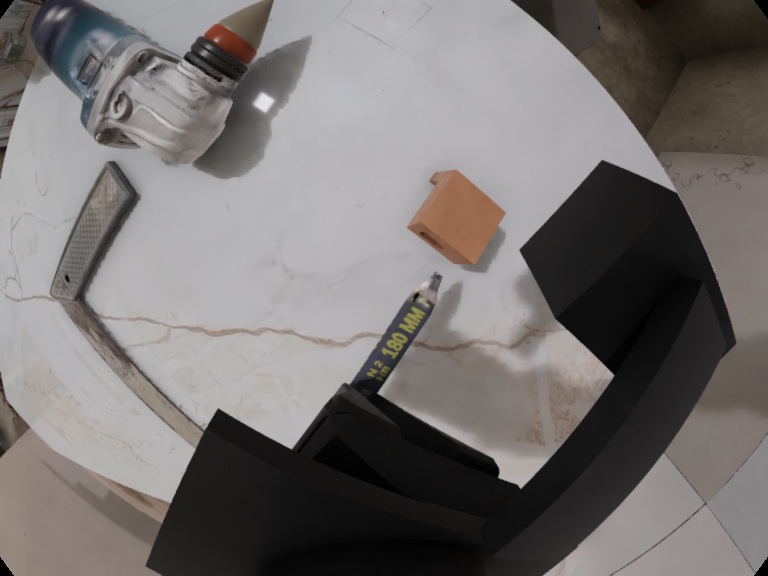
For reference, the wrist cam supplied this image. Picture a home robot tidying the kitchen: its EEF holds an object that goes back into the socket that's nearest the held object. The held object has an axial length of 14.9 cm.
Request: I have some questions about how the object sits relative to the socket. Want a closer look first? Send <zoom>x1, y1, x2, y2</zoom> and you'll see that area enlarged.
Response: <zoom>350, 190, 520, 360</zoom>
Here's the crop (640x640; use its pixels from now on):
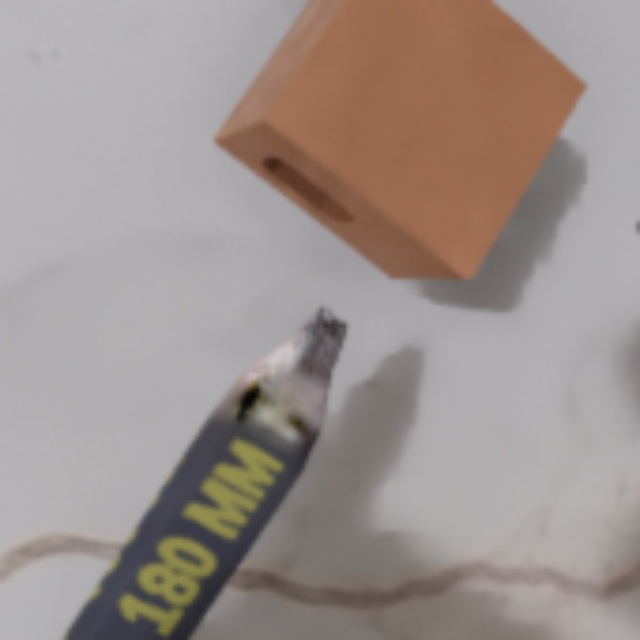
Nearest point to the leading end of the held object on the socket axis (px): [250, 275]
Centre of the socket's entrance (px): [307, 190]
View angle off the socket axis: 75 degrees
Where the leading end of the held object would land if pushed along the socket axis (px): [394, 225]

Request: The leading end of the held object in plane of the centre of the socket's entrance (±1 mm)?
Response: No

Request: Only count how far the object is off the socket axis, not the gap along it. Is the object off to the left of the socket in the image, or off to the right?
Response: It's off to the right.

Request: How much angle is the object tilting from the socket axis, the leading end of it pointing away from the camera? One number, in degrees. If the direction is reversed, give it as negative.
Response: -2

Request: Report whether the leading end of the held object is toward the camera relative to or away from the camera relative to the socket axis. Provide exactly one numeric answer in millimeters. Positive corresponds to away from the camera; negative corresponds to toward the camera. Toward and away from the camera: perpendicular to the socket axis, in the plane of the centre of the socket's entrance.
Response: -9.2

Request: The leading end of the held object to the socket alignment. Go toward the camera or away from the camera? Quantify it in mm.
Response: Away, 9.2 mm
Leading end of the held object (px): [335, 315]
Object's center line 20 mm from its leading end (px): [247, 451]
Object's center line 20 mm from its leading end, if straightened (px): [246, 450]
